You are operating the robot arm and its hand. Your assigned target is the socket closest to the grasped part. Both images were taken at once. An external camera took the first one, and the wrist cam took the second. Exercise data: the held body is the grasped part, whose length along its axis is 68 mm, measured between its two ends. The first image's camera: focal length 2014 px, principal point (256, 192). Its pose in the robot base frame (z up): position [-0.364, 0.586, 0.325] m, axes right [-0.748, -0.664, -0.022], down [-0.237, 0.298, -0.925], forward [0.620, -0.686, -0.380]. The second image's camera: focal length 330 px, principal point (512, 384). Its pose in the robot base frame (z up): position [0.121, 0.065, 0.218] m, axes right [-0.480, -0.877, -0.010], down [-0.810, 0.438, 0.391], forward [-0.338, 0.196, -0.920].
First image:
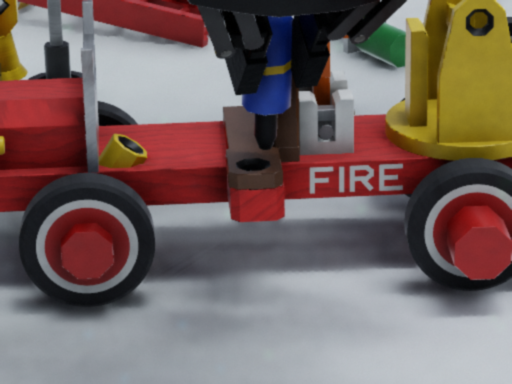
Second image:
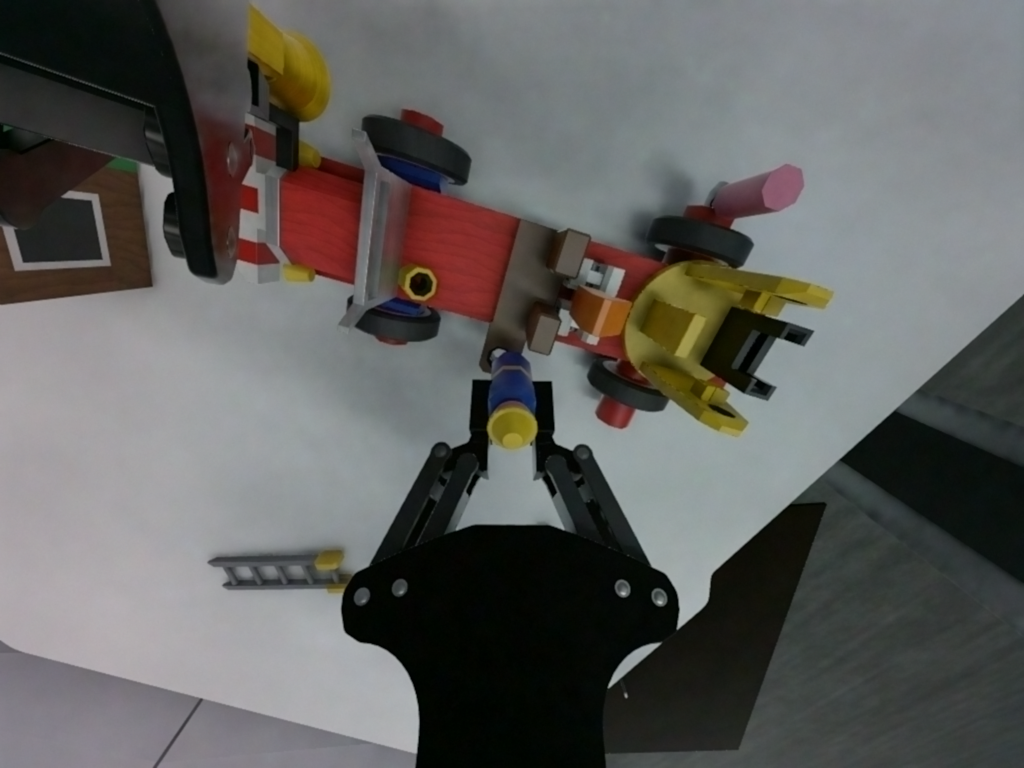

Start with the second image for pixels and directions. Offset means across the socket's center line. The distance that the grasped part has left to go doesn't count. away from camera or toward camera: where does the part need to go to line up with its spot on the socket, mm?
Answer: away from camera, 3.7 mm
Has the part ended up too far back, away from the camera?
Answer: No
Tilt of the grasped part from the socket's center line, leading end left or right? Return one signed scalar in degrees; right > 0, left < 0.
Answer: -1.4
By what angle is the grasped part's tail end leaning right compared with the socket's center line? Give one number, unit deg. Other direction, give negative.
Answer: +1.4
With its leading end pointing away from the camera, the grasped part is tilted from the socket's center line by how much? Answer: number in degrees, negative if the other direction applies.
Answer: -3.3
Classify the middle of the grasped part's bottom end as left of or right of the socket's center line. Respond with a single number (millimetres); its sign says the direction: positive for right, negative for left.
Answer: +5.5
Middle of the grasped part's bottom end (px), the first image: (265, 147)
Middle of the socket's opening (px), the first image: (253, 164)
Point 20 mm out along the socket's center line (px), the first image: (251, 111)
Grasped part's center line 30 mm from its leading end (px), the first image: (267, 68)
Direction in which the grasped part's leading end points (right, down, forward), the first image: [-0.02, 0.90, 0.43]
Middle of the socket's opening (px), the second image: (499, 358)
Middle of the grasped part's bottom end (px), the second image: (511, 355)
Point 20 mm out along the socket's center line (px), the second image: (497, 373)
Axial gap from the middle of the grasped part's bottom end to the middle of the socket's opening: 4.4 mm
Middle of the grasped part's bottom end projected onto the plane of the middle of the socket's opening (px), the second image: (511, 352)
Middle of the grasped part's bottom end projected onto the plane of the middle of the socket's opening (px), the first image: (265, 159)
